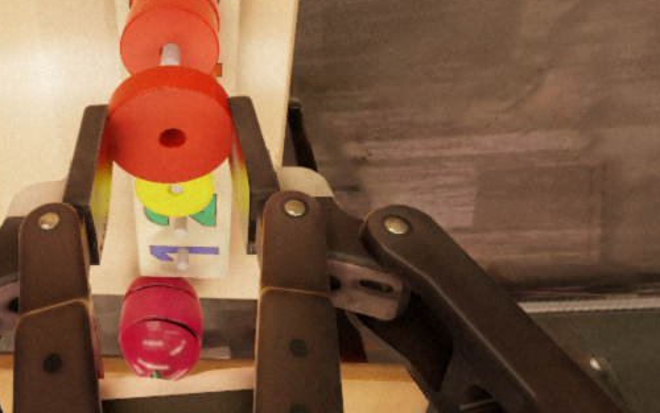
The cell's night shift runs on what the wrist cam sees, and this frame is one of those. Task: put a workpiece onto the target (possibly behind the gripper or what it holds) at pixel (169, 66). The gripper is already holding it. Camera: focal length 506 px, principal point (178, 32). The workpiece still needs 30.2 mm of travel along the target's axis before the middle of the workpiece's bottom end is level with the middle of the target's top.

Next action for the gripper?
Swing the workpiece's rear end 5° to the left and 3° toward the viewer, pivoting on its leading end. Move the workpiece 0.0016 m to the left and 0.0027 m away from the viewer. Then guide it straight on.
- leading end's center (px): (169, 114)
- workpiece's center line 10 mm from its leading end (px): (170, 138)
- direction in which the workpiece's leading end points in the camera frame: [-0.03, -0.53, 0.85]
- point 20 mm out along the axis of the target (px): (165, 100)
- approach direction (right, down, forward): [0.05, -0.48, 0.87]
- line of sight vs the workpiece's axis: 41°
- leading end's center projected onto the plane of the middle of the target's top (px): (174, 60)
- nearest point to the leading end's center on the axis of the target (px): (163, 121)
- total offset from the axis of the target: 0.0032 m
